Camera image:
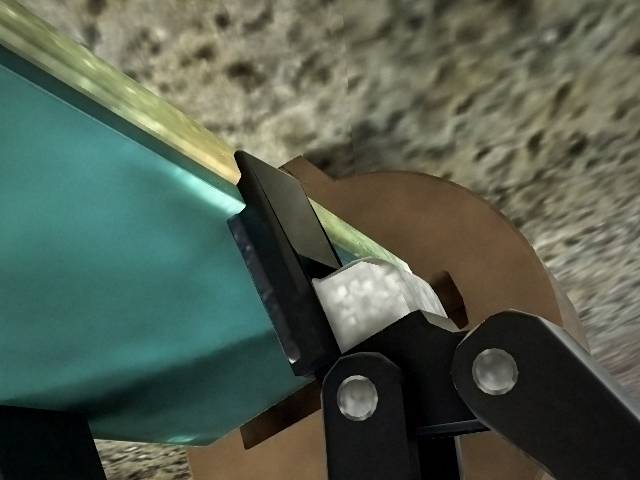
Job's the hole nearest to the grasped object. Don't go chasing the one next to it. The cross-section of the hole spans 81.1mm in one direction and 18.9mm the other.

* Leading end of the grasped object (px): (304, 360)
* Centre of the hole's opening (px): (342, 361)
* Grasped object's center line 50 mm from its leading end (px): (169, 322)
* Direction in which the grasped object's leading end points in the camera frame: [0.53, 0.30, 0.79]
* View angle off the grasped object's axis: 35 degrees
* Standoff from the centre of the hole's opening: 23 mm
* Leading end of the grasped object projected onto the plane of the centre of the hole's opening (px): (346, 377)
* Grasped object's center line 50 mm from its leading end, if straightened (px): (172, 307)

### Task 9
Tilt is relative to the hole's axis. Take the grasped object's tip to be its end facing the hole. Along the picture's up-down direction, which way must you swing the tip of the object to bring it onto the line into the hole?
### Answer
Downward

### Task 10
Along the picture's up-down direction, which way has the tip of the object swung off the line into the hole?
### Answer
Upward

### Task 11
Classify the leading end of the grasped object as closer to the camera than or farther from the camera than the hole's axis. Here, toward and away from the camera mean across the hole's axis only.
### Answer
Closer

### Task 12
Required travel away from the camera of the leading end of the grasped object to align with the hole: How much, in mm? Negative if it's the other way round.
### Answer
3

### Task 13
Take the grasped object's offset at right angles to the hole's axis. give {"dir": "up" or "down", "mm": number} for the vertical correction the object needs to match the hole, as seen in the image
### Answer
{"dir": "up", "mm": 4}

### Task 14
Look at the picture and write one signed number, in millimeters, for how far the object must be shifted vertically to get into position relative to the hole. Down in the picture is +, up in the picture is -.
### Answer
-4 mm

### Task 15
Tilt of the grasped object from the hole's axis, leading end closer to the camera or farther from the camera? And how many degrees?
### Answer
Farther, 1 degree

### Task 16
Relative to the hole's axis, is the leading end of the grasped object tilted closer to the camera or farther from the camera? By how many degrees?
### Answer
Farther, 1 degree

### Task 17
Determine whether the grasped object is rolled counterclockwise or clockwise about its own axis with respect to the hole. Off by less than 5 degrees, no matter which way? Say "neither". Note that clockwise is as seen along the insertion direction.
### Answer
neither

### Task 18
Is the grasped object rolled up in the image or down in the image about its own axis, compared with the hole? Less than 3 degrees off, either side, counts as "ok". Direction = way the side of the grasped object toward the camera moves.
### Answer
ok
